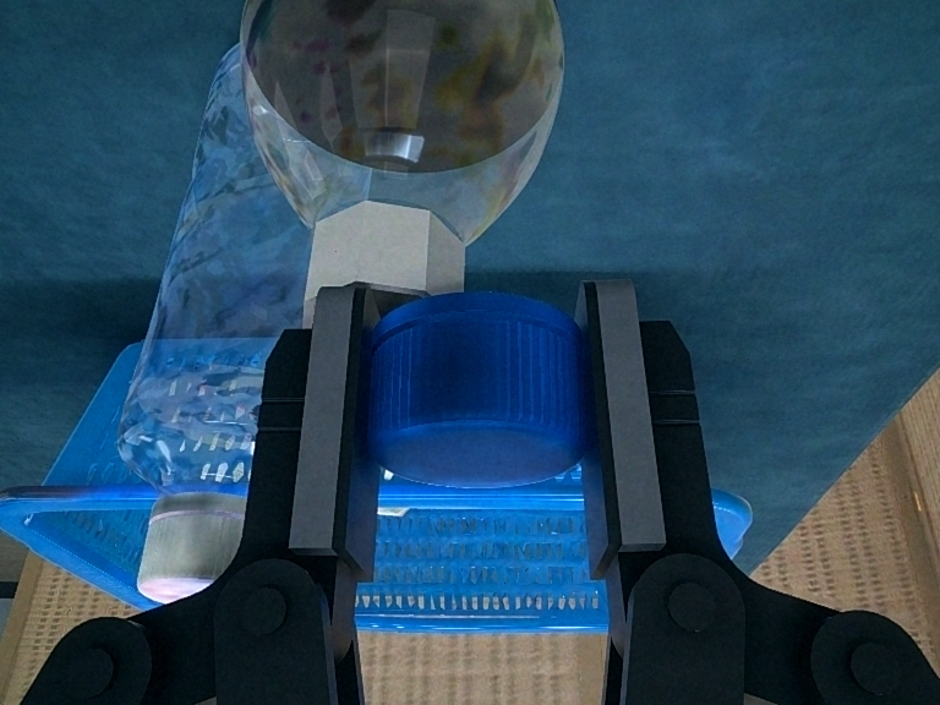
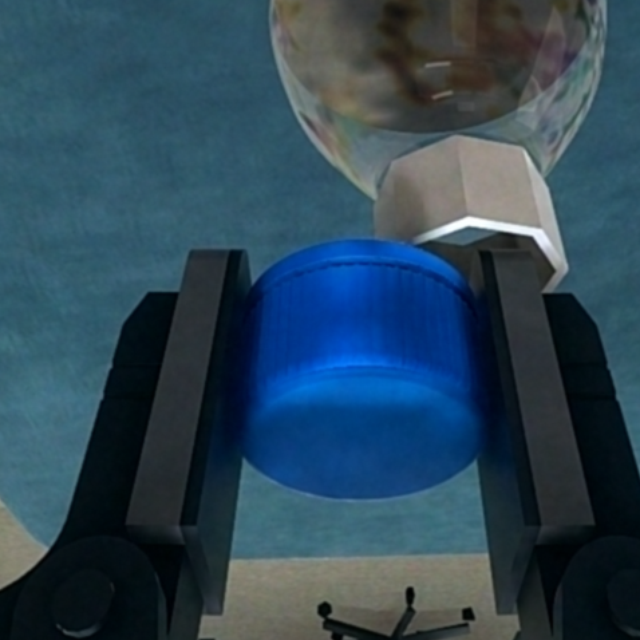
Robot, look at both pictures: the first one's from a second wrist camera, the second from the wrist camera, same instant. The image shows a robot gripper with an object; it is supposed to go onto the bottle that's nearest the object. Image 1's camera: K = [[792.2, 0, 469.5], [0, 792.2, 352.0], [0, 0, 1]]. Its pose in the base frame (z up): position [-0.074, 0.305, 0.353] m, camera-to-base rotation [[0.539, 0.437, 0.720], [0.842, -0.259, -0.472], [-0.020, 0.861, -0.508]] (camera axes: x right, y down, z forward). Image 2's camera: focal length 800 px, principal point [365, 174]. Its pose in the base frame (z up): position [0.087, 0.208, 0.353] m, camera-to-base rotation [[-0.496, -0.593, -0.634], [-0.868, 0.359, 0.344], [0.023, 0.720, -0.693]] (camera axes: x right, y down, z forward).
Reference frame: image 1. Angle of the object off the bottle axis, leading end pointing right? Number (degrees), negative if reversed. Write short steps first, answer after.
Leading end at [477, 342]
10 mm back along its center line: [476, 406]
If it were straight, that would be at [476, 404]
The difference has a component of 1.3 px right
At about 7.13 px/mm, that's 1.3 / 7.13 = 0.2 mm
Its back end leans asin(0.2 / 10) = 1° that way, so its leading end points left
Answer: -1
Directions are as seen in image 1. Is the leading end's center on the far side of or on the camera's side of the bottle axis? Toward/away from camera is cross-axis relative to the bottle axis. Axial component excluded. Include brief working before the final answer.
Image 1: leading end at [477, 342], bottle at [381, 329]
Image 2: leading end at [360, 319], bottle at [471, 279]
Let g be the gap along the axis, d the offset away from image 1's camera, and s the offset to the right in image 1
s ≈ 14.4 mm
In image 1 it looks 0.7 mm out along the axis: 0.85 g + 0.53 d - 0.04 s = 0.7
In image 2 it looks 3.4 mm out along the axis: 0.81 g - 0.56 d - 0.17 s = 3.4
Solving: g = 4.2 mm, d = -4.3 mm
Answer: camera's side
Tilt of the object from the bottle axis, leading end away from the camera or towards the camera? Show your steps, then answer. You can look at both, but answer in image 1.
Leading end at [477, 342]
10 mm back along its center line: [476, 406]
If it were straight, that would be at [476, 404]
The difference has a component of 2.8 px away from the camera
At about 3.25 px/mm, that's 2.8 / 3.25 = 0.9 mm
Its back end leans asin(0.9 / 10) = 5° that way, so its leading end points towards the camera
Answer: towards
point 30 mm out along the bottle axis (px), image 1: [364, 519]
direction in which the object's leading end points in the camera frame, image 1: [0.01, -0.90, 0.43]
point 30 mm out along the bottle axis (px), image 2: [503, 507]
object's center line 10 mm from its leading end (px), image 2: [361, 384]
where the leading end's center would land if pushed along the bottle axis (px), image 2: [359, 293]
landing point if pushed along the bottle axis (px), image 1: [477, 318]
